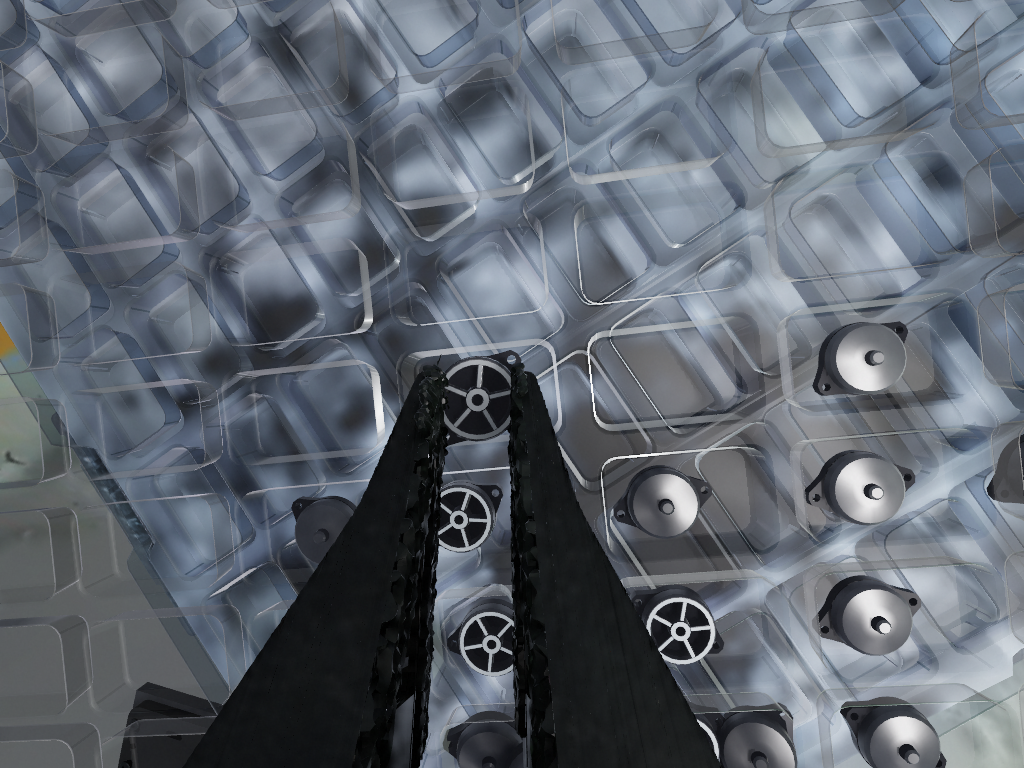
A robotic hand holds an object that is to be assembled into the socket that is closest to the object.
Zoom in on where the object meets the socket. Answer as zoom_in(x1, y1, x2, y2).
zoom_in(340, 250, 660, 570)
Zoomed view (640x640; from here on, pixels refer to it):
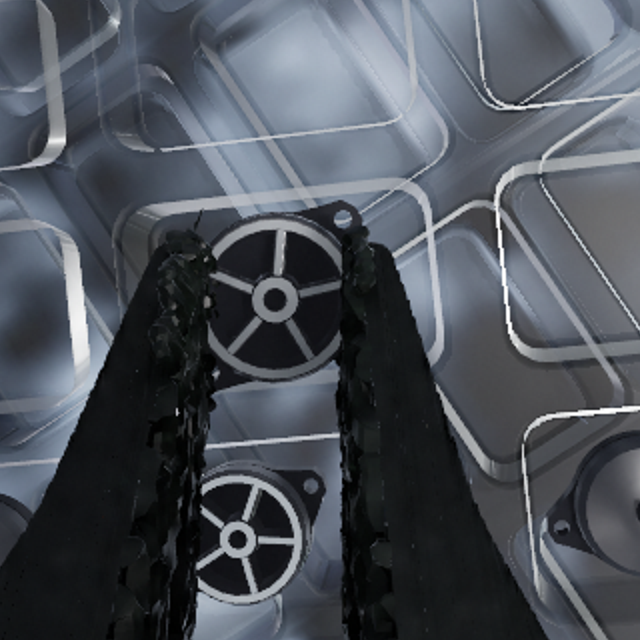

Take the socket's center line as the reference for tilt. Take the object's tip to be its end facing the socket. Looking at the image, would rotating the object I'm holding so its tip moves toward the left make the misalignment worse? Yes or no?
Yes

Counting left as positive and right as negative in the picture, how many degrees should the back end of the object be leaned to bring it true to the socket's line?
7°

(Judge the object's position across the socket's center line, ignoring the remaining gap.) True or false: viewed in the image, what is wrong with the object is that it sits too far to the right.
True

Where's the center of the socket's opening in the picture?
(279, 288)

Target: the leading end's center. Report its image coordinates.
(277, 294)

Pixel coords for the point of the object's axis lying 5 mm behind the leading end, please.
(275, 298)

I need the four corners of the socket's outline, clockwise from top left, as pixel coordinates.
(113, 206), (428, 169), (450, 374), (134, 404)

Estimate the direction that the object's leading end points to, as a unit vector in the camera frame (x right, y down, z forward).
[-0.03, -0.06, 1.00]

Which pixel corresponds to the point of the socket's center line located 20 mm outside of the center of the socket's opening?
(251, 293)

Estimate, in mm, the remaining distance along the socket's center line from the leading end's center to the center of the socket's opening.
Hard to tell when looking along the axis: roughly 9 to 22 mm. A side view would help.

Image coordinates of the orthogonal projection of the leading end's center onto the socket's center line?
(259, 292)

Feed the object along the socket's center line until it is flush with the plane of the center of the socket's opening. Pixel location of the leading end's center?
(295, 290)

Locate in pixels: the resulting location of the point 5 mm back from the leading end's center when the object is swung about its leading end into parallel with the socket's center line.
(270, 296)
